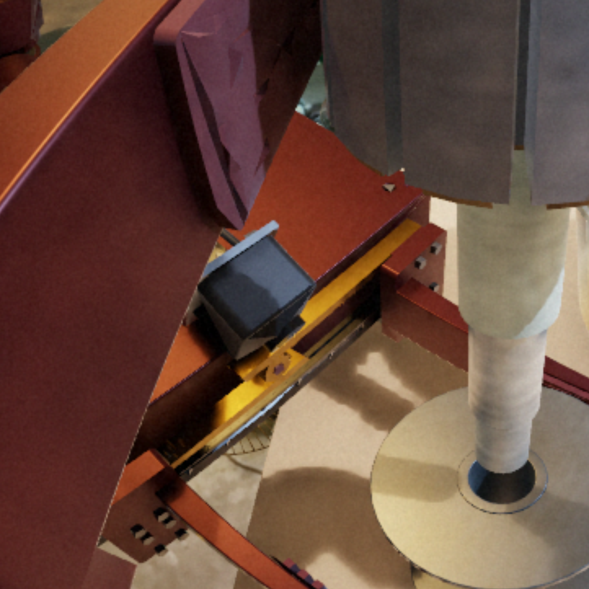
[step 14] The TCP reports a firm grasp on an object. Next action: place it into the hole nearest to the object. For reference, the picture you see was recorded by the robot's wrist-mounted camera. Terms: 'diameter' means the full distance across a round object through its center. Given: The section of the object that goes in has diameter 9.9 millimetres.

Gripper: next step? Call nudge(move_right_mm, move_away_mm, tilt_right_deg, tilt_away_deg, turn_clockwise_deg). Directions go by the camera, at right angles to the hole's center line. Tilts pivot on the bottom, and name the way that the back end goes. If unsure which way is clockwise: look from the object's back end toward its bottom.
nudge(-0.3, 2.1, -4, -3, 0)
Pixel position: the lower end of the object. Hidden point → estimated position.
(501, 455)
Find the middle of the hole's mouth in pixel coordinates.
(502, 476)
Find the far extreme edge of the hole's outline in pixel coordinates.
(499, 451)
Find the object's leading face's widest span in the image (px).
53 px
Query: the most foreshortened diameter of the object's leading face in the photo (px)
40 px
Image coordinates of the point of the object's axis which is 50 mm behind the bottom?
(510, 279)
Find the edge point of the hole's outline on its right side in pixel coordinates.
(535, 474)
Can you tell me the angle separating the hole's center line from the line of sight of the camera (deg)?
26°
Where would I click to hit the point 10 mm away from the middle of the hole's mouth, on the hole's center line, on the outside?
(500, 456)
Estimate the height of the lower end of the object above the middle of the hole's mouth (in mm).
15 mm
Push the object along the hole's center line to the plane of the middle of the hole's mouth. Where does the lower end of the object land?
(504, 484)
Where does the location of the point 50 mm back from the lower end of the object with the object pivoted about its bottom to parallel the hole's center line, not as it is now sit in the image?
(488, 292)
